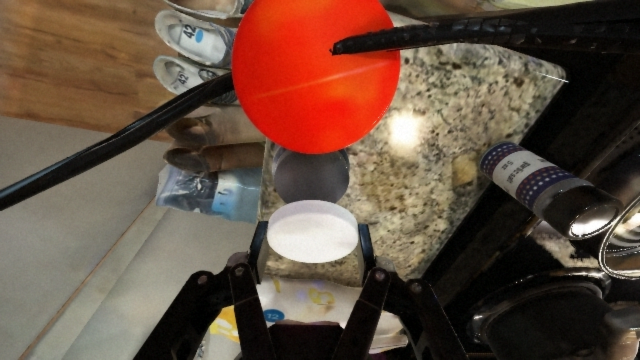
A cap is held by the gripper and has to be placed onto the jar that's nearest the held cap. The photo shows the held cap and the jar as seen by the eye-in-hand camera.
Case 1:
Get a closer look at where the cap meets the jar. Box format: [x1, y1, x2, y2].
[150, 120, 350, 320]
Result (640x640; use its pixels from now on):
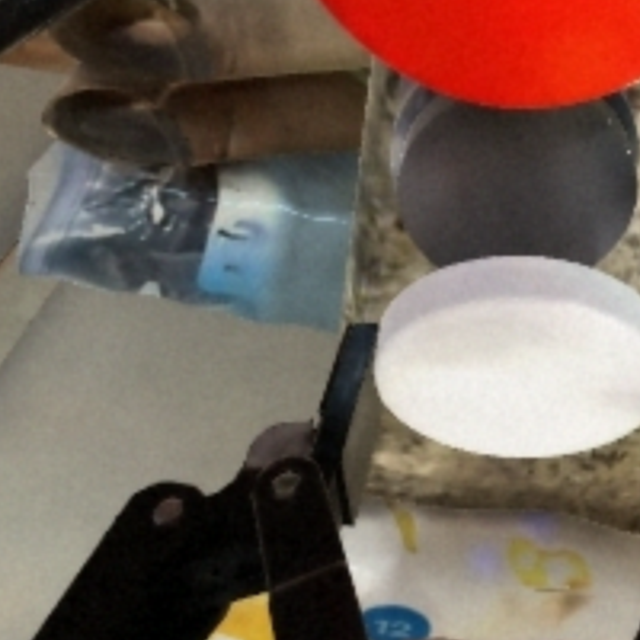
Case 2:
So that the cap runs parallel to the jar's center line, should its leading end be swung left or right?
Left
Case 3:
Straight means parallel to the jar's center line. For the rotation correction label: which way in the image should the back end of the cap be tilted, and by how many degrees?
Right, 6°
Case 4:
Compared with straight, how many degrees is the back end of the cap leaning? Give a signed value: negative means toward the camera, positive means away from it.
+11°
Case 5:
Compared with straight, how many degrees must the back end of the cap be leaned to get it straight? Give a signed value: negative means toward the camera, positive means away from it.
-11°
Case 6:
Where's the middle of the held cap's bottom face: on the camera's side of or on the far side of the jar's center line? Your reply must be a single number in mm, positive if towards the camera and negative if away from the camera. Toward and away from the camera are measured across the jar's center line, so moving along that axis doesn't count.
-26
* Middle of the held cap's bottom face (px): (521, 347)
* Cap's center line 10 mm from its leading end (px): (520, 385)
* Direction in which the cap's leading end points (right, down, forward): [0.02, -0.71, 0.71]
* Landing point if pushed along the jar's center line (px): (516, 282)
